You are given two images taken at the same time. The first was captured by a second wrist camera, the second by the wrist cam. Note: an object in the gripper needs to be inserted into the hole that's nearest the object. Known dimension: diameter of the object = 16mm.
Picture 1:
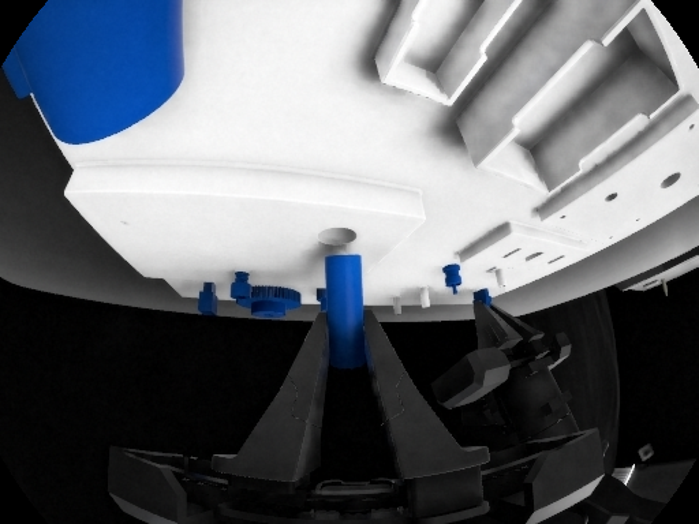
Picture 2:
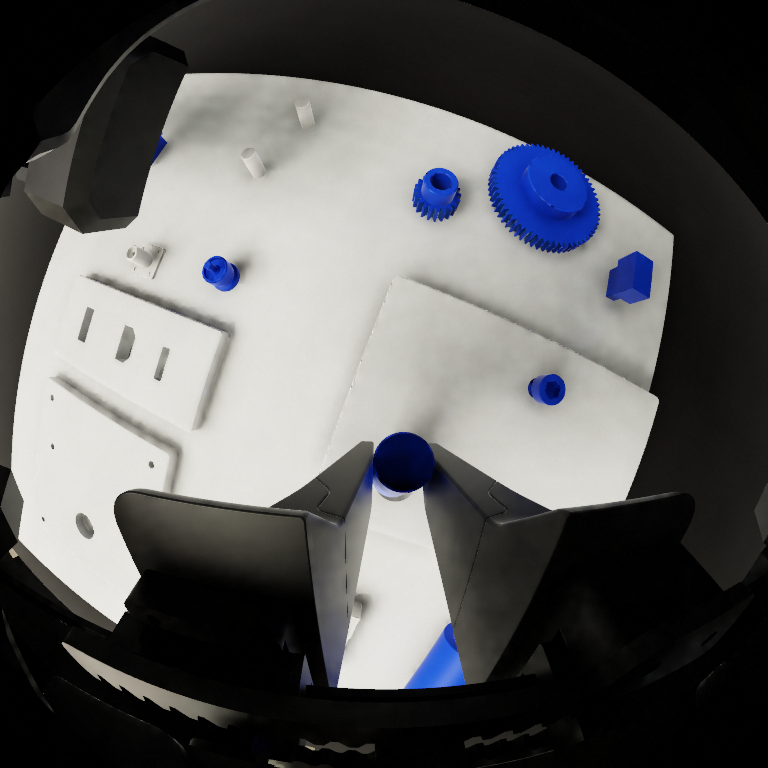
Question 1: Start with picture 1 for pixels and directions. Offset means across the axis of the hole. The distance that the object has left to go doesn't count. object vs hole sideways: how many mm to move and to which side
2.2 mm, left
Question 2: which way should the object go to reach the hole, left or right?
left
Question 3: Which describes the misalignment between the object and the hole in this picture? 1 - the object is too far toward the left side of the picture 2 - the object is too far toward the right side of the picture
2
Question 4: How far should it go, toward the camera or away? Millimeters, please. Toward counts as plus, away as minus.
+4.2 mm
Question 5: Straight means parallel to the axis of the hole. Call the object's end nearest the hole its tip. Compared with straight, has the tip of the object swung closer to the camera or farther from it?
closer
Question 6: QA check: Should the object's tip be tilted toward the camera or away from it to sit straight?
The tip should be tilted 20.7° away from the camera.
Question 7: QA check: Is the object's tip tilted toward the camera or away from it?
The tip is tilted 20.7° toward the camera.
